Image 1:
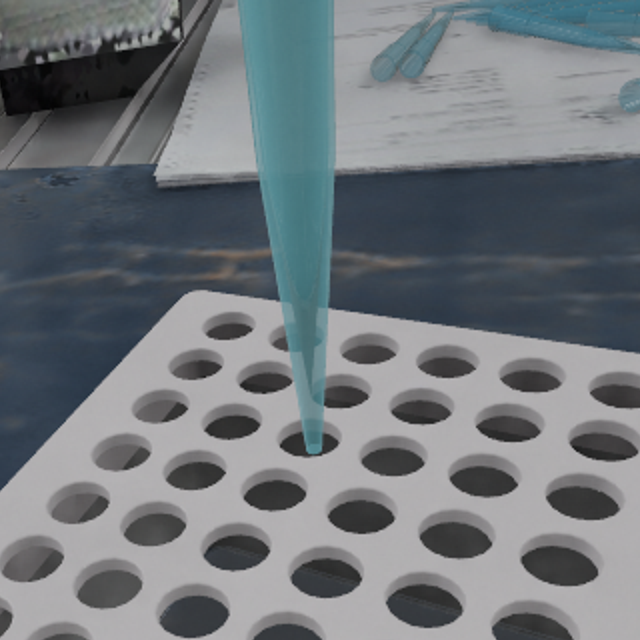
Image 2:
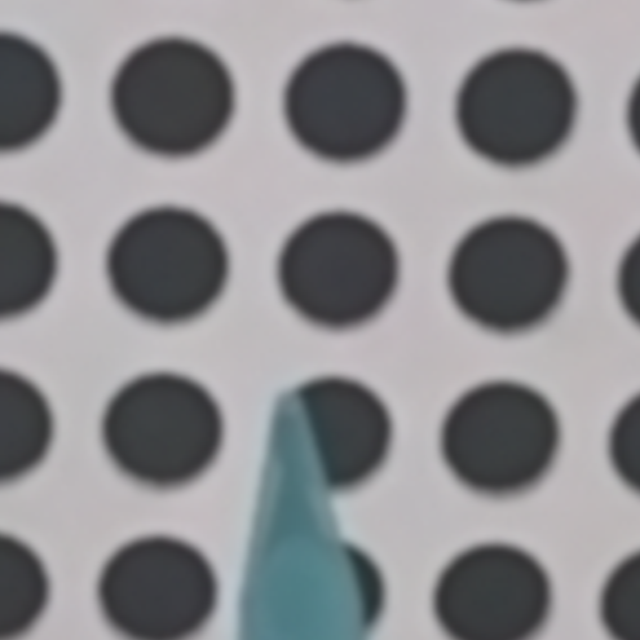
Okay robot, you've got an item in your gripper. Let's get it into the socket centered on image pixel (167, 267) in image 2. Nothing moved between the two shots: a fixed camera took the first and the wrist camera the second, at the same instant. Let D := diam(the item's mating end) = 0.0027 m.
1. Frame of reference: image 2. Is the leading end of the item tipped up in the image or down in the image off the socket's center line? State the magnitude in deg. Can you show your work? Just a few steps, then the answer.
Leading end at (287, 401)
30 mm back along its center line: (299, 599)
If it were straight, that would be at (308, 554)
The difference has a component of 45.6 px down in the image
At about 19.23 px/mm, that's 45.6 / 19.23 = 2.4 mm
Its tail end leans asin(2.4 / 30) = 5° that way, so its leading end points up in the image
Answer: Up, 5 deg

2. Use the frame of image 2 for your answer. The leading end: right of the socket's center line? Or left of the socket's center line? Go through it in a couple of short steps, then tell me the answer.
Leading end at (287, 401), socket at (167, 267)
Gap along the axis ≈ 11.6 mm
Pushed straight in, it lands at (280, 354)
Its miss has a component of 112.1 px right
Scale that way ≈ 16.18 px/mm
Offset = 112.1 / 16.18 = 6.9 mm
Answer: Right

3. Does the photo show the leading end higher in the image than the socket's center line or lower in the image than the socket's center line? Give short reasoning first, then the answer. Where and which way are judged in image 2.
Leading end at (287, 401), socket at (167, 267)
Gap along the axis ≈ 11.6 mm
Pushed straight in, it lands at (280, 354)
Its miss has a component of 88.1 px down in the image
Scale that way ≈ 15.77 px/mm
Offset = 88.1 / 15.77 = 5.6 mm
Answer: Lower
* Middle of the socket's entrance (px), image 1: (274, 488)
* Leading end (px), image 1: (314, 449)
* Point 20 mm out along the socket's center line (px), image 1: (268, 340)
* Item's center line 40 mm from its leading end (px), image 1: (288, 33)
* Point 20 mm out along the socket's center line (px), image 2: (168, 344)
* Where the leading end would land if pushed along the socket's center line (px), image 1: (314, 531)
